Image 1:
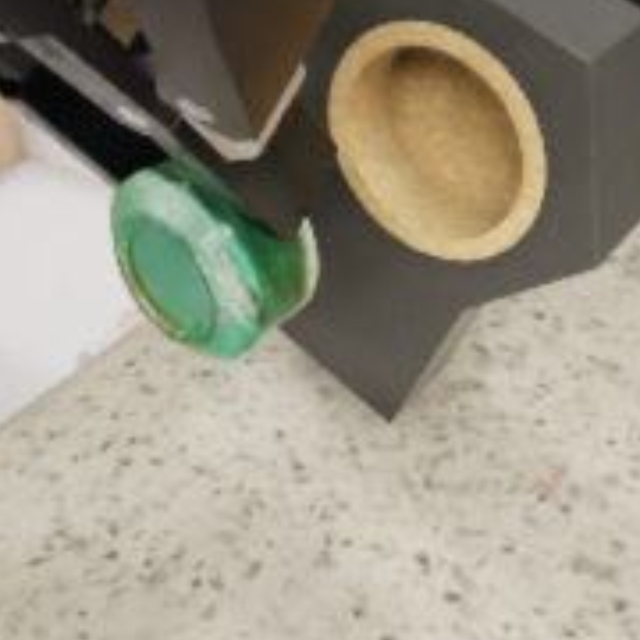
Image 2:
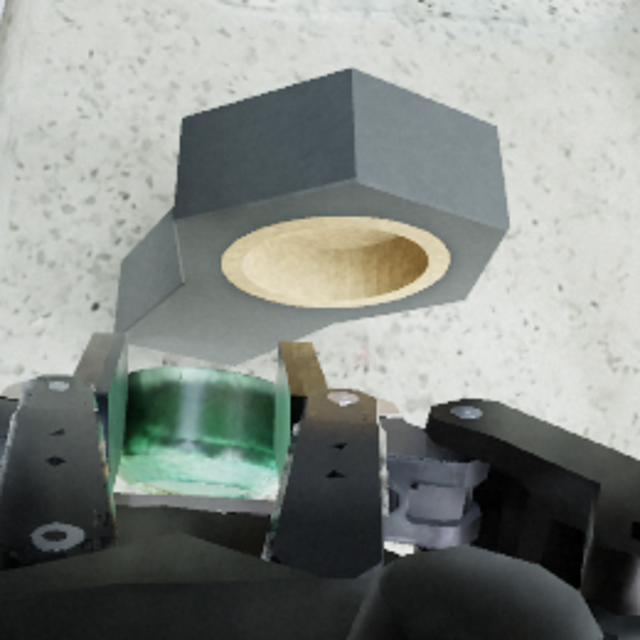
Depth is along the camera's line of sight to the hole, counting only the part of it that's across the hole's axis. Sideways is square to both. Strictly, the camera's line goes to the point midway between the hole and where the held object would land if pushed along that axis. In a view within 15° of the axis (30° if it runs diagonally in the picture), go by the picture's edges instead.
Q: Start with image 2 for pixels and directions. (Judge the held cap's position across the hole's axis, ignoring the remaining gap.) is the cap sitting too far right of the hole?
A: no

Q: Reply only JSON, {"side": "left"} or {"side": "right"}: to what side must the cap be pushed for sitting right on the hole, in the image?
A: {"side": "right"}

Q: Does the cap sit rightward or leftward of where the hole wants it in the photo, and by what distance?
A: Leftward, 28.5 mm

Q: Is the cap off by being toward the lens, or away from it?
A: Away from the lens, 9.9 mm.

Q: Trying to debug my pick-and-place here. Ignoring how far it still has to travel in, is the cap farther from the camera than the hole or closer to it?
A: Farther
